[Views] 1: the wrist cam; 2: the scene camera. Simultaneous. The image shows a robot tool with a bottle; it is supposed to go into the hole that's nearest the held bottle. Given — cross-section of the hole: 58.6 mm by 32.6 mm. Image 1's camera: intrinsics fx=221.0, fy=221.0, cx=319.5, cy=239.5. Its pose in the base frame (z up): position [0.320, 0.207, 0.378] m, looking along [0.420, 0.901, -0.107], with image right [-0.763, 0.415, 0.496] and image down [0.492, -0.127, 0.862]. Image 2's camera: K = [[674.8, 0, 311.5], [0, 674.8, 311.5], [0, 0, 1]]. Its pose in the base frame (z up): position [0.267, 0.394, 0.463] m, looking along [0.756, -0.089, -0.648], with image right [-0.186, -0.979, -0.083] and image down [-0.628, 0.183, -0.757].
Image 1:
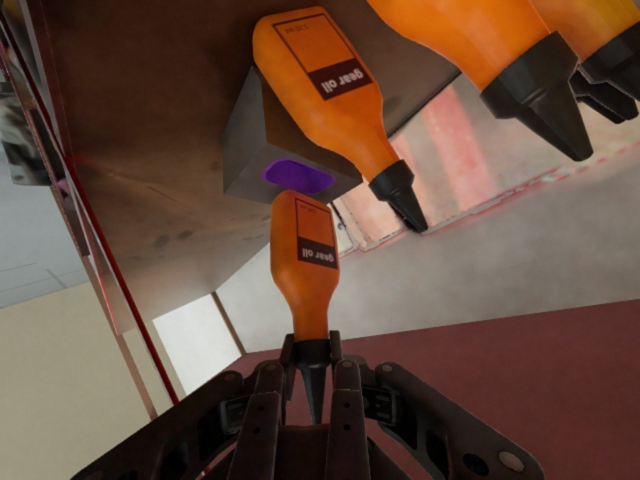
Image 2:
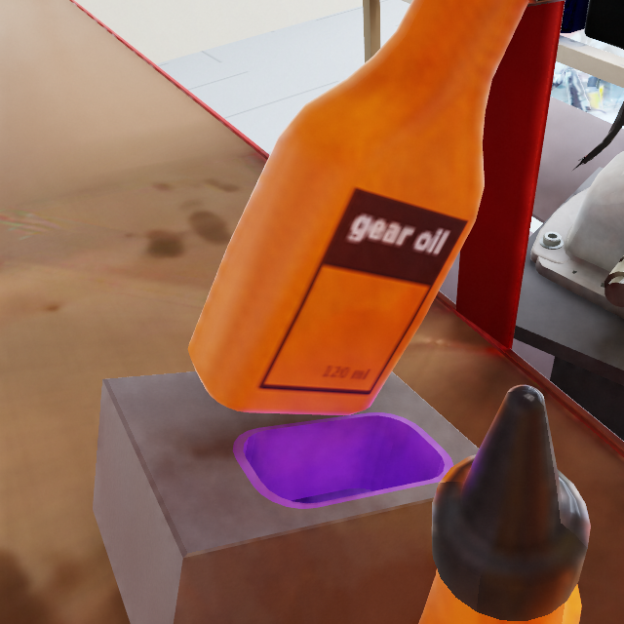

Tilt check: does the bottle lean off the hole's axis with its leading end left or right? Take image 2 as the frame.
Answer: left

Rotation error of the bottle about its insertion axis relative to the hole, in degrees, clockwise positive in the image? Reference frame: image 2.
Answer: -1.5

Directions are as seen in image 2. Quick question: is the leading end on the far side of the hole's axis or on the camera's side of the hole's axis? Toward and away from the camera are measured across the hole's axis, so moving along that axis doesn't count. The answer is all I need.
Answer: far side

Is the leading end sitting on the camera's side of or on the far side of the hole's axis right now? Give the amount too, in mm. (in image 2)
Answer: far side, 7.4 mm

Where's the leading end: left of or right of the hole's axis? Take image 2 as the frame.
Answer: left

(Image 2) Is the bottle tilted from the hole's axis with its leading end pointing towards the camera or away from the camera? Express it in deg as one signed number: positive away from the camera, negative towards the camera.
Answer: 0.3

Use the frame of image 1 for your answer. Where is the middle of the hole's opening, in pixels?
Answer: (300, 179)

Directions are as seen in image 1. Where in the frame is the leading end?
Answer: (302, 205)

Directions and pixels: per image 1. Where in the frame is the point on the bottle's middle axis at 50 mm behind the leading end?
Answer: (305, 253)

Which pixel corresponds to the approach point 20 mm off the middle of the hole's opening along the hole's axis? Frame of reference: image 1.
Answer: (303, 200)

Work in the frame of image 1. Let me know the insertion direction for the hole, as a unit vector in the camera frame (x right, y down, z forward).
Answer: [-0.14, -0.95, 0.28]

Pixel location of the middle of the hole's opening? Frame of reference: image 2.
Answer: (346, 454)

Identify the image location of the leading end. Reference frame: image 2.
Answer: (279, 384)

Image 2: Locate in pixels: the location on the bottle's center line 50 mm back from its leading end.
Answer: (354, 234)

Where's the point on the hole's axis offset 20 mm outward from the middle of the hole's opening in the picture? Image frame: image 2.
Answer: (361, 394)

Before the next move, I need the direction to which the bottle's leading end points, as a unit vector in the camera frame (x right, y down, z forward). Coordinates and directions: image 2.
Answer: [-0.41, 0.82, 0.39]

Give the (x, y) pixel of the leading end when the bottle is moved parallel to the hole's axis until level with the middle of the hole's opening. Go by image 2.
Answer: (271, 422)

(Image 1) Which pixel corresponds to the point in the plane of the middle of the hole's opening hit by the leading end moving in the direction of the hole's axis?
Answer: (301, 193)

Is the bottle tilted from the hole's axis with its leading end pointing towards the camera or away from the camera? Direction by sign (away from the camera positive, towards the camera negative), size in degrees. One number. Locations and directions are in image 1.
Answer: 13.4

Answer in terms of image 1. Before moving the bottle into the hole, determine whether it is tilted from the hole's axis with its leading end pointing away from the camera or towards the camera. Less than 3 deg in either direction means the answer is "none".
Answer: away
